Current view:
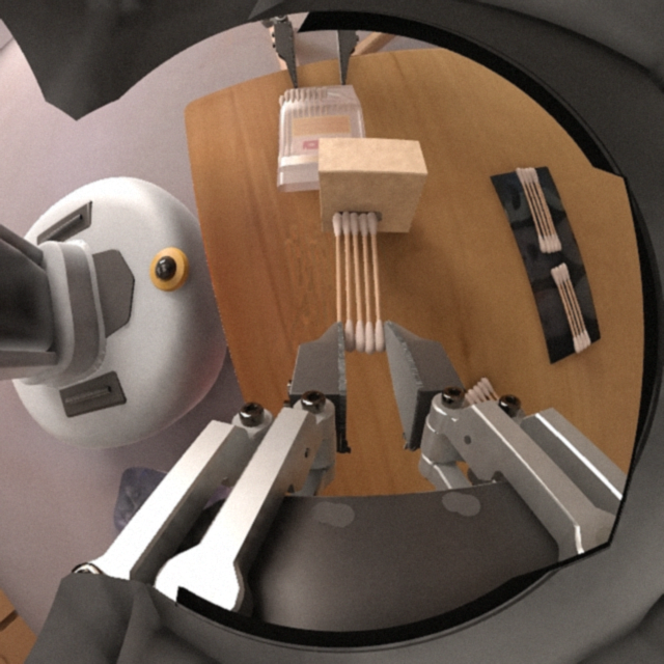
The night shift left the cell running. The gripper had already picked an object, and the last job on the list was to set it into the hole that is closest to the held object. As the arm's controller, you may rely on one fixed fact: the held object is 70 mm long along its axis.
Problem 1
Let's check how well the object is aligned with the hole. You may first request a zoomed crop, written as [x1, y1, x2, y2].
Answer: [260, 140, 450, 330]
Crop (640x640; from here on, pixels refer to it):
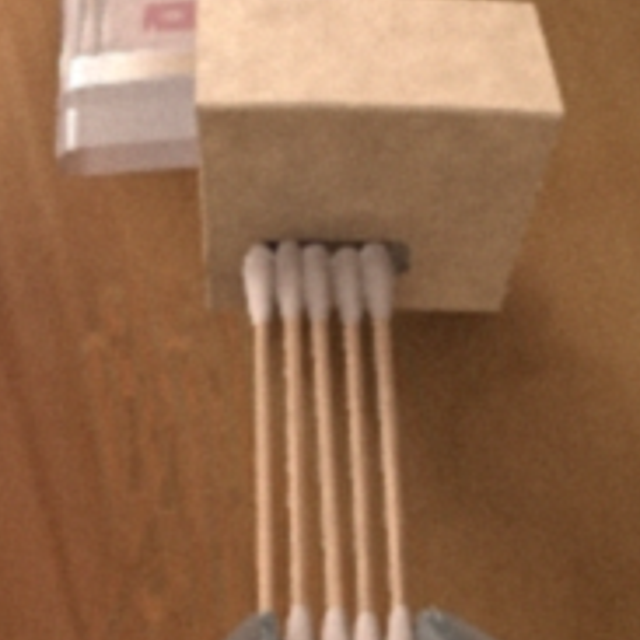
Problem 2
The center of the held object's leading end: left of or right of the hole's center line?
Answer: left
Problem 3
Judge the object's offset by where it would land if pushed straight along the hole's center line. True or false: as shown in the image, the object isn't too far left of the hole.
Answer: False
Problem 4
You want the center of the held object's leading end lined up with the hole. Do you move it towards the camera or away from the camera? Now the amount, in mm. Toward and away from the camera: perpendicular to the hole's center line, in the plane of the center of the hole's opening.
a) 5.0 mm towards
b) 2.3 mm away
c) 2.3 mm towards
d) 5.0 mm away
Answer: d
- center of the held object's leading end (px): [319, 245]
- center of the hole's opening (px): [333, 260]
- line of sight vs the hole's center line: 52°
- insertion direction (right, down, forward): [-0.01, -0.95, 0.31]
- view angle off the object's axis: 52°
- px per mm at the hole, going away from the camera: 4.1
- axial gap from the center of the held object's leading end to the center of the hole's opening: 1.0 mm
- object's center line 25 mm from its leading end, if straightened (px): [328, 390]
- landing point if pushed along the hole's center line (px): [318, 240]
